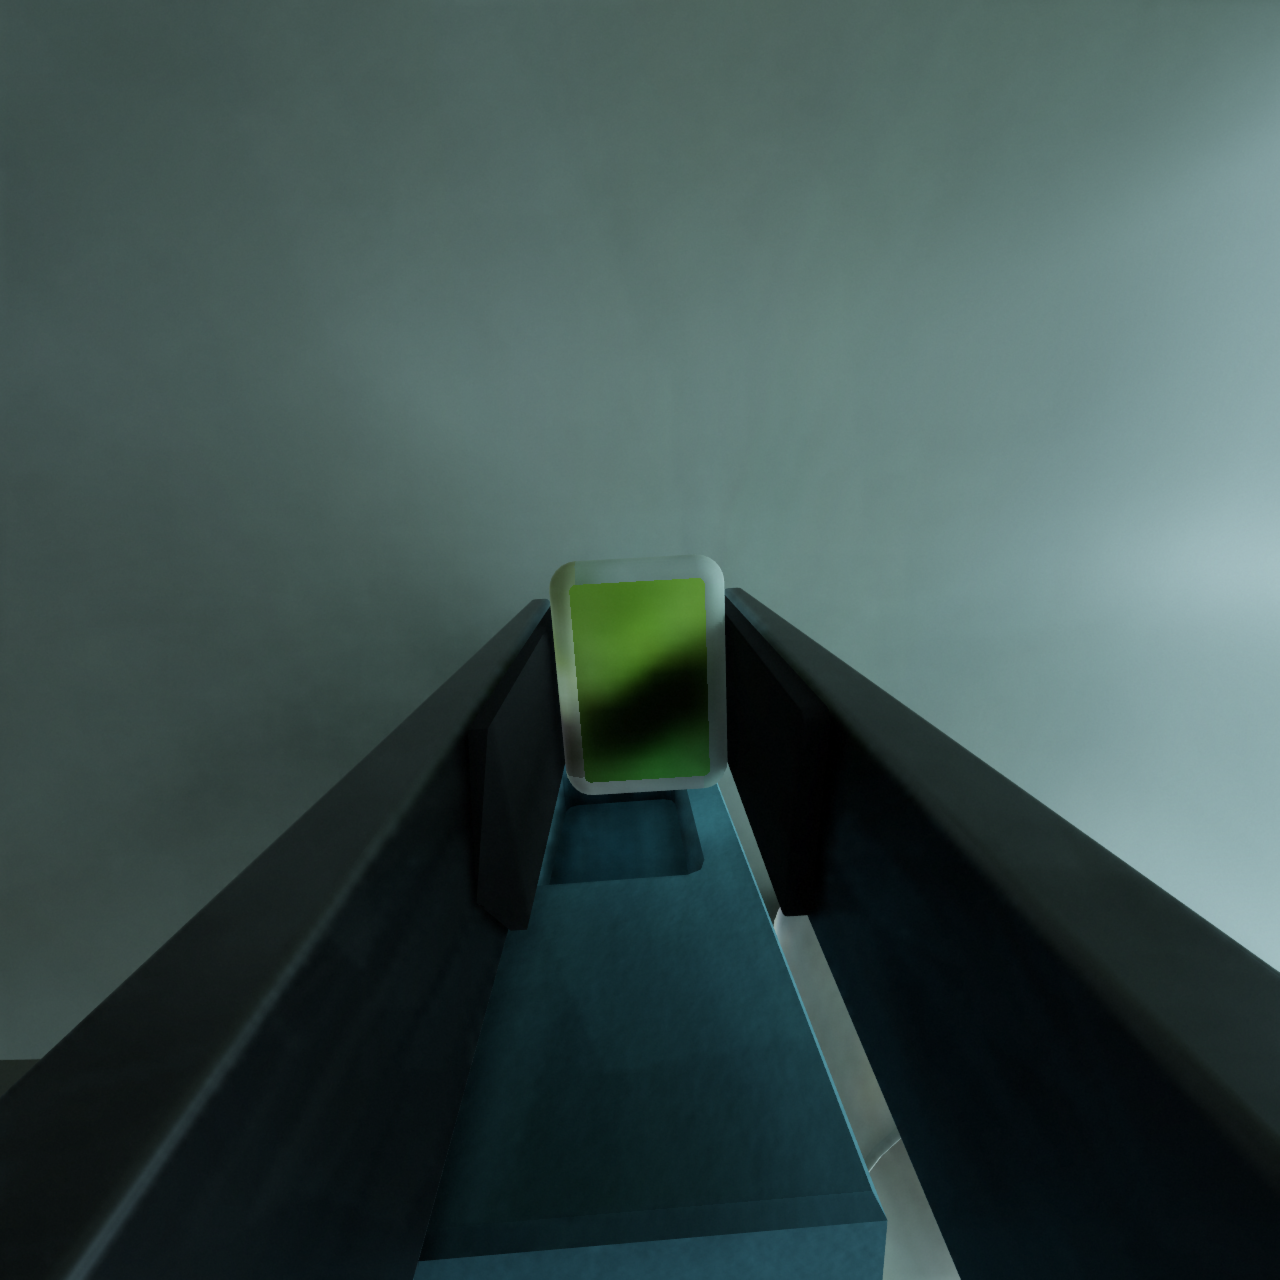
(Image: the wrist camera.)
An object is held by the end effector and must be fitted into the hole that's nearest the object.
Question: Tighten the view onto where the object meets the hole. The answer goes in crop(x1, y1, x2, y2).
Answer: crop(410, 470, 940, 1000)
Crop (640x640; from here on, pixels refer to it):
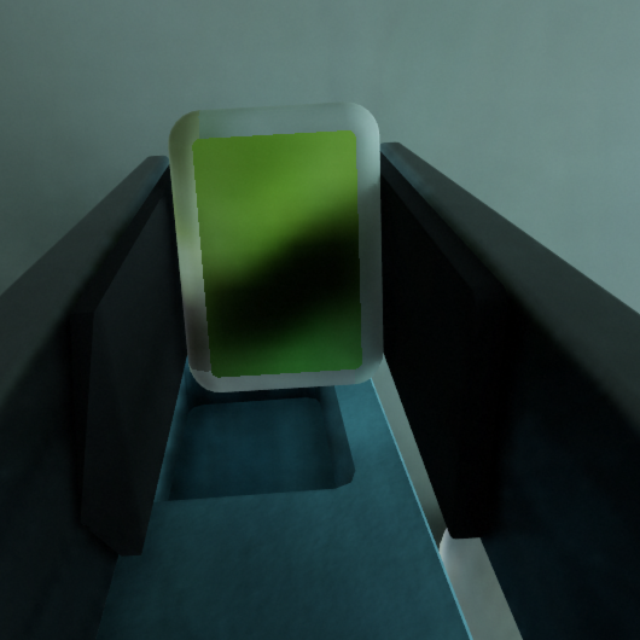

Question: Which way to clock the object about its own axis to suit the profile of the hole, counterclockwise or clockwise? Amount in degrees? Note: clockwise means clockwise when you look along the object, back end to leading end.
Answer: 0°

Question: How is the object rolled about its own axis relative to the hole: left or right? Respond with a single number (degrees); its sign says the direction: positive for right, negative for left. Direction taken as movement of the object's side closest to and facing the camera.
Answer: 0

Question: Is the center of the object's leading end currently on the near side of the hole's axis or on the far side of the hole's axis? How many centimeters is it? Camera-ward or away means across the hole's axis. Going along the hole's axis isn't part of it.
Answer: 0.45 cm to the far side

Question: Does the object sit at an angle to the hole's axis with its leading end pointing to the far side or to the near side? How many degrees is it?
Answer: 1° to the near side

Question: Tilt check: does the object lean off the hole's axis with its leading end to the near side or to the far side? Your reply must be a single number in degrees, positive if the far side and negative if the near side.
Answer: -1

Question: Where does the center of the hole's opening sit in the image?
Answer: (243, 376)

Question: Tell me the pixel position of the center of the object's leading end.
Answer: (282, 318)

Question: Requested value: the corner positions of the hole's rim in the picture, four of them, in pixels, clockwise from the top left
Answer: (180, 316), (314, 307), (359, 486), (111, 505)

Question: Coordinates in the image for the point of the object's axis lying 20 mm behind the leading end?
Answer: (277, 225)

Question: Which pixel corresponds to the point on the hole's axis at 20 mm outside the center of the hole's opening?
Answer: (236, 283)

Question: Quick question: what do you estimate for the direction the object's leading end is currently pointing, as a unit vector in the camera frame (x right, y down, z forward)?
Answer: [0.06, 0.98, 0.18]

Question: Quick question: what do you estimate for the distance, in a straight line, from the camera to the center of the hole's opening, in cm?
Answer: 11.1 cm

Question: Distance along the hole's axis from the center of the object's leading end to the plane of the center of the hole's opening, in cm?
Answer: 0.98 cm

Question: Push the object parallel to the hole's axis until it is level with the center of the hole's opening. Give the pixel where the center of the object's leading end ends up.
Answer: (285, 362)

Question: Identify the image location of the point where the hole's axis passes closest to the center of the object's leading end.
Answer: (240, 331)
